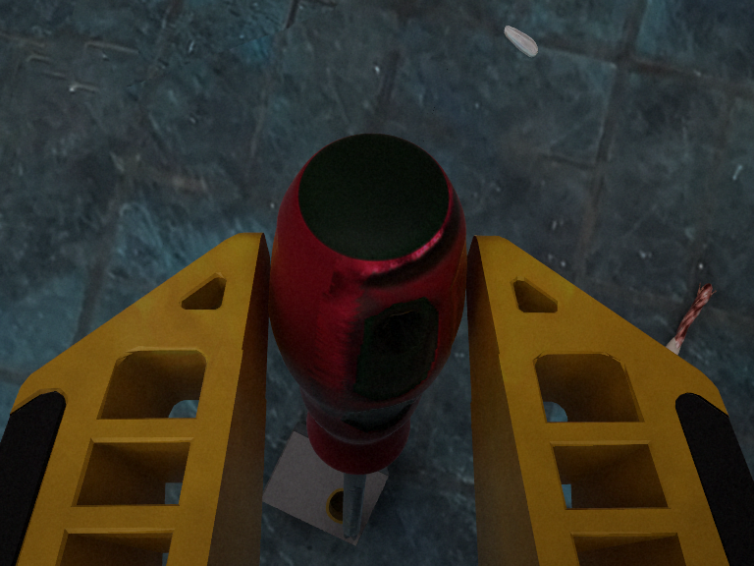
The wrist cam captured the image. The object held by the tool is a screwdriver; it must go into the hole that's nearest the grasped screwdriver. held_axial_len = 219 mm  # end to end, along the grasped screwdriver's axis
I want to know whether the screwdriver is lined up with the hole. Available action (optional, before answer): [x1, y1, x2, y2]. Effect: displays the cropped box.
[270, 436, 400, 566]
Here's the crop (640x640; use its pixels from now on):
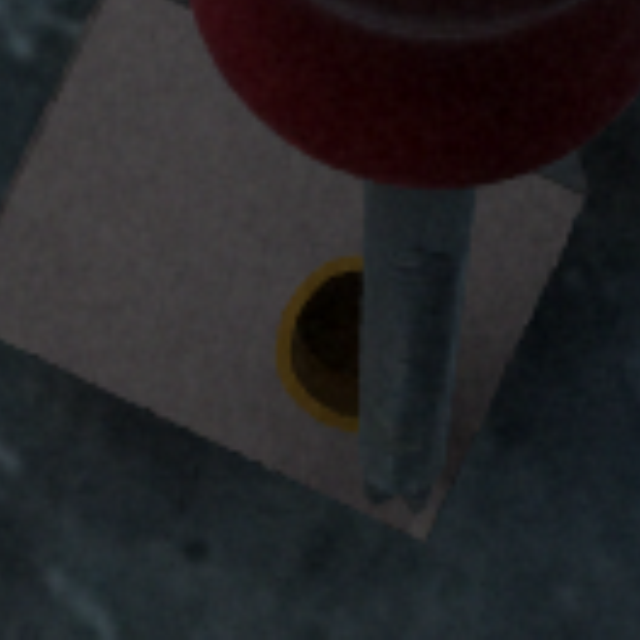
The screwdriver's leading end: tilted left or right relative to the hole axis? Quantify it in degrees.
Left, 1°
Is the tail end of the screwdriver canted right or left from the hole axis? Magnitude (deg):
Right, 1°
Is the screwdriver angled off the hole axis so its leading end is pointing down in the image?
Yes
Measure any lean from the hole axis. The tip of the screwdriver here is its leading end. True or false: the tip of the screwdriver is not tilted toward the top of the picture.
True
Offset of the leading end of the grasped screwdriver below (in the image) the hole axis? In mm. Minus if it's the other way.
+10
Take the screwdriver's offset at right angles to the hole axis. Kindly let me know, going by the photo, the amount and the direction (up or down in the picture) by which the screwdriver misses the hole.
Down, 10 mm
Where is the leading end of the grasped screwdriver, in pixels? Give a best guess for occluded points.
(399, 489)
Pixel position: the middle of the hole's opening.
(363, 345)
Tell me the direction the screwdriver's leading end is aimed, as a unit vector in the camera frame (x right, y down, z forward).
[-0.04, 0.45, 0.89]
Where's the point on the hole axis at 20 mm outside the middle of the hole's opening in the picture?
(360, 404)
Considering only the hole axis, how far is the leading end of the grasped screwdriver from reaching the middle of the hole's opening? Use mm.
Can't tell exactly from nearly end-on: probably 0 to 13 mm. A look from the side would help.
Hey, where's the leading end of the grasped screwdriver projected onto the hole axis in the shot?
(363, 350)
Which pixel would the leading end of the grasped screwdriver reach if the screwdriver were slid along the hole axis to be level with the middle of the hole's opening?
(399, 483)
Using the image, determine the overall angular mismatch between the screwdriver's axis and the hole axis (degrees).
23°
